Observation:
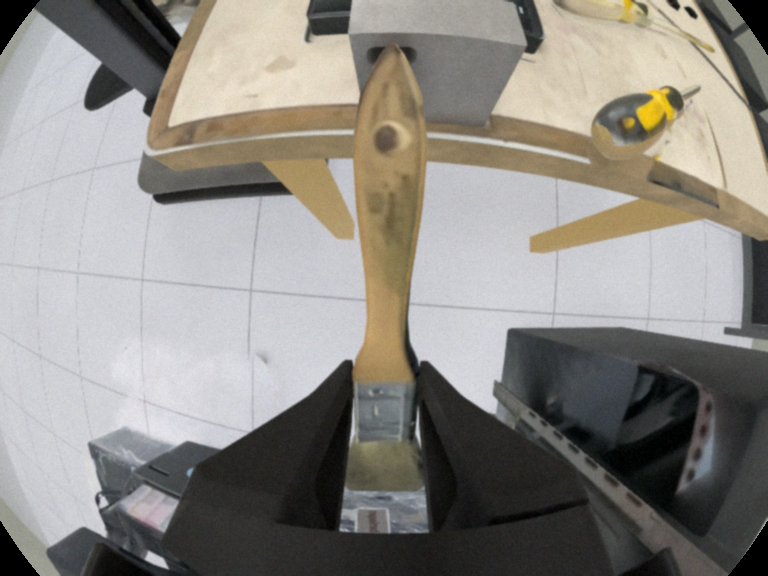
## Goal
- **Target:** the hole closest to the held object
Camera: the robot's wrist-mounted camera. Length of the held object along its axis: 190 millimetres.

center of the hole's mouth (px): (391, 56)
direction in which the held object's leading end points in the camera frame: [0.01, -0.95, -0.31]
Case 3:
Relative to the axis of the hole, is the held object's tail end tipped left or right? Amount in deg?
0°
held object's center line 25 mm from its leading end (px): (391, 115)
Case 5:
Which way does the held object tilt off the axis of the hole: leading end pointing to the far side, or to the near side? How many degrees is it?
near side, 18°
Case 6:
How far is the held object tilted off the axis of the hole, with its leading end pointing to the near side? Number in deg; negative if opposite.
18
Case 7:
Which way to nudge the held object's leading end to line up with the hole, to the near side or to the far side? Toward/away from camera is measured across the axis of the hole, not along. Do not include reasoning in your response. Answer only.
far side
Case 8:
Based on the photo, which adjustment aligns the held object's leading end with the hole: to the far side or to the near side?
far side
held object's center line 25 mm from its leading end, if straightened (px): (391, 105)
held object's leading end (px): (392, 45)
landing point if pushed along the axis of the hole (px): (392, 43)
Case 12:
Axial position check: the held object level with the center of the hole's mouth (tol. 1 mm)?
yes
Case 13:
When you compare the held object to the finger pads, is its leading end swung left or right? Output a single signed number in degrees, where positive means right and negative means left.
0
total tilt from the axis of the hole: 18°
